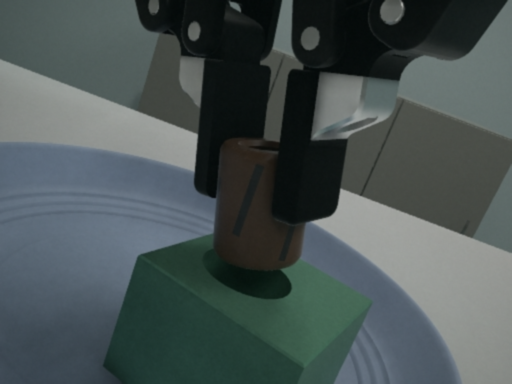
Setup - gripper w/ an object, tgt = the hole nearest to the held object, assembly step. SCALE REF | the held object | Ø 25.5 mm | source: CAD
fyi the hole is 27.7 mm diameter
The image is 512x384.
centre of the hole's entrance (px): (247, 271)
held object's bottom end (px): (256, 253)
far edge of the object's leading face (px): (262, 239)
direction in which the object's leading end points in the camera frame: [-0.10, 0.96, 0.25]
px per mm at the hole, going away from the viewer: 1.5
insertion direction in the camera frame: [-0.34, 0.90, 0.28]
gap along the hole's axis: 7.0 mm
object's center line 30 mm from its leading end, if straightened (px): (294, 158)
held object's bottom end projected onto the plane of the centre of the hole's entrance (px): (248, 274)

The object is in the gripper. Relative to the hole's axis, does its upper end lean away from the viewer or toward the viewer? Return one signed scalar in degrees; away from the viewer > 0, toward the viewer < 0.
1

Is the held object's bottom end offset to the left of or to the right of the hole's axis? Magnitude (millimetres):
right, 0.5 mm

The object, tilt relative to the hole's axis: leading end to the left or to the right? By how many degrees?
right, 14°

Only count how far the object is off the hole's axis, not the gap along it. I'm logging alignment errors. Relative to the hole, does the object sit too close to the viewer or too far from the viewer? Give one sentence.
It sits too close to the viewer.

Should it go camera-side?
No.
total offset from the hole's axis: 1.6 mm
